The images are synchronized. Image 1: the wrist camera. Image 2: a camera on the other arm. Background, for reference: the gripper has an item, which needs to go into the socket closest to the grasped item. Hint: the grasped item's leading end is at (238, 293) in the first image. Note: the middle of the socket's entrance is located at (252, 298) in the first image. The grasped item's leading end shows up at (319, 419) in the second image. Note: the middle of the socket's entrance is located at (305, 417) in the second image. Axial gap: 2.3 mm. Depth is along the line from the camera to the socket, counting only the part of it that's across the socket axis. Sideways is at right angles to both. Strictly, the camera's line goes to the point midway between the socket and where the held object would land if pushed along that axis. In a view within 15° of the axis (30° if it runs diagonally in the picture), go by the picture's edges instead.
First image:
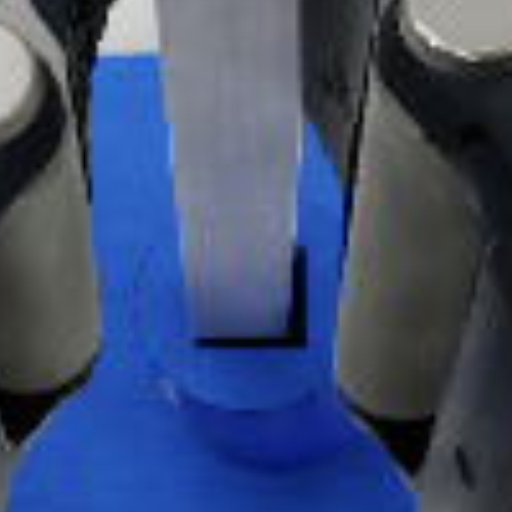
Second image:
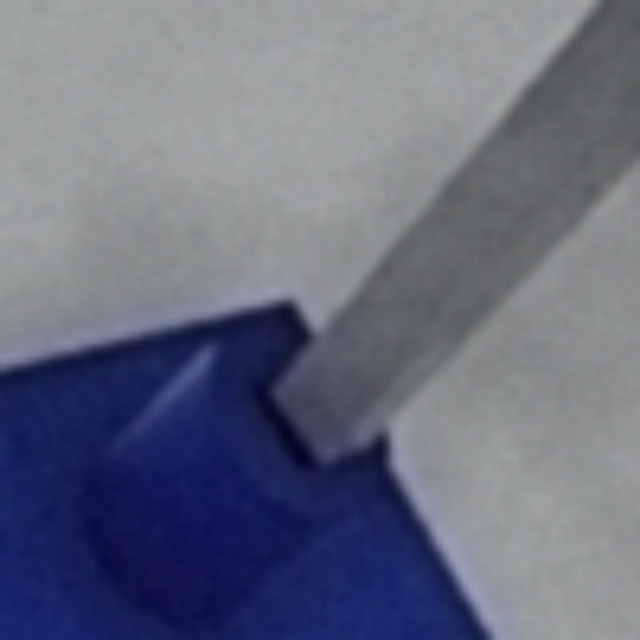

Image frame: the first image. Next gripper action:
Tilt the item's tail end 5° left and 4° away from the camera, pivoting on its leading end. Twist it 2° clockwise, as seen from its tail end. Shift the item 2 mm right. Then slide it straight in.
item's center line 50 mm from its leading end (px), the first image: (236, 167)
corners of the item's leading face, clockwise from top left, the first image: (191, 250), (285, 249), (287, 337), (191, 338)
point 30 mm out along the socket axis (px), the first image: (228, 224)
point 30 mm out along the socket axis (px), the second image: (428, 307)
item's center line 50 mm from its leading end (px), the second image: (526, 188)
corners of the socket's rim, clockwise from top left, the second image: (249, 384), (310, 367), (358, 448), (299, 469)
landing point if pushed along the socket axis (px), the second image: (311, 426)
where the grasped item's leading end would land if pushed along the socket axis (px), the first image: (240, 298)
